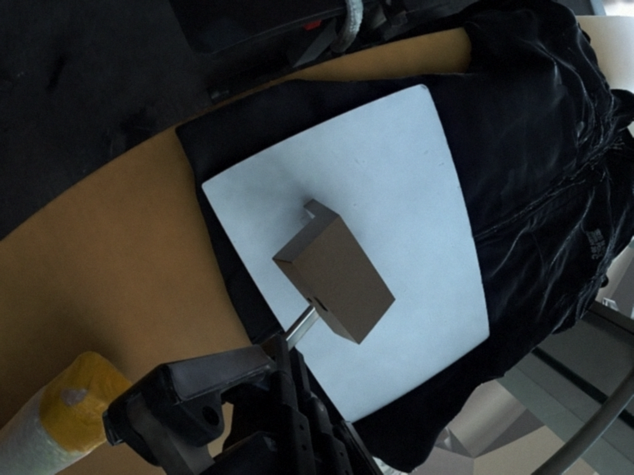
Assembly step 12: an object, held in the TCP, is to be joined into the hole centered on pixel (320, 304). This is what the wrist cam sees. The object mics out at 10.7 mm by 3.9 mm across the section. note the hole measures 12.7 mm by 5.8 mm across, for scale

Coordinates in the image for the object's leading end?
(315, 310)

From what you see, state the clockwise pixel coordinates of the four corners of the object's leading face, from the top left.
(309, 303), (314, 306), (320, 316), (316, 313)

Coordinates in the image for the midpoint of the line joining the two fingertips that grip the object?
(276, 353)

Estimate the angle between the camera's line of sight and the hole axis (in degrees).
76

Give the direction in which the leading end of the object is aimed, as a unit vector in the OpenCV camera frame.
[0.63, -0.67, 0.39]

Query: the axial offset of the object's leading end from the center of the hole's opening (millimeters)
5.8

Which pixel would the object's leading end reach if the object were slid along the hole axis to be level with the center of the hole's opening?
(322, 302)

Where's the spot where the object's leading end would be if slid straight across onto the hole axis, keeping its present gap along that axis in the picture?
(314, 311)

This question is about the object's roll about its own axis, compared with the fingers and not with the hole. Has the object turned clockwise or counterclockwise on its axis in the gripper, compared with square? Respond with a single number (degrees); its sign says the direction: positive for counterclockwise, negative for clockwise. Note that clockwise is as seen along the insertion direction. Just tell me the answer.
-26

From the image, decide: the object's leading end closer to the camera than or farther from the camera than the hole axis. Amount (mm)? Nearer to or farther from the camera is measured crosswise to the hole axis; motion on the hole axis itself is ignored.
Can't tell exactly from this view: somewhere between 13.0 mm closer and 2.0 mm closer. A closer look or another angle would help.

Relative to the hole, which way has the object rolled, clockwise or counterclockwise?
Clockwise

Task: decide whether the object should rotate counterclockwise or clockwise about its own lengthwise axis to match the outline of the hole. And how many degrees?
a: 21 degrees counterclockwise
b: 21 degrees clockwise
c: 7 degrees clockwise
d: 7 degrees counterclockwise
a
